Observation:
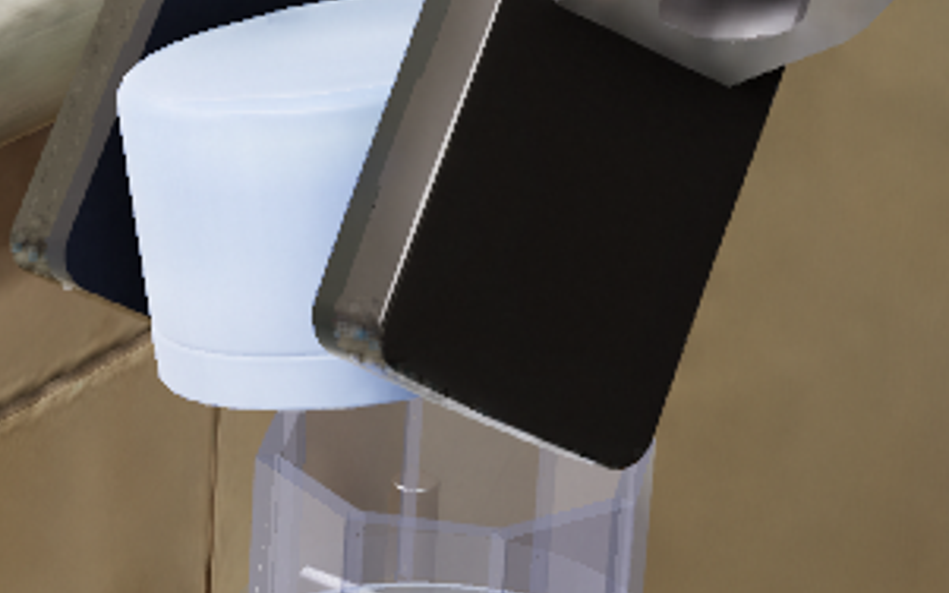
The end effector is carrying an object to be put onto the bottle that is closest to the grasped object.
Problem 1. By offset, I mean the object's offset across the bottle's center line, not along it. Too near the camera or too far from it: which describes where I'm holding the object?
Too far from it.

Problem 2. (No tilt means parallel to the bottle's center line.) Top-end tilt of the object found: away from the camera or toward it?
The top end is tilted 9° away from the camera.

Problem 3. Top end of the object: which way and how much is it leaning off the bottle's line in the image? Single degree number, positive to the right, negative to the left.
-12°

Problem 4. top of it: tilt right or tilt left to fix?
right

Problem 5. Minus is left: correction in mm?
3.7 mm
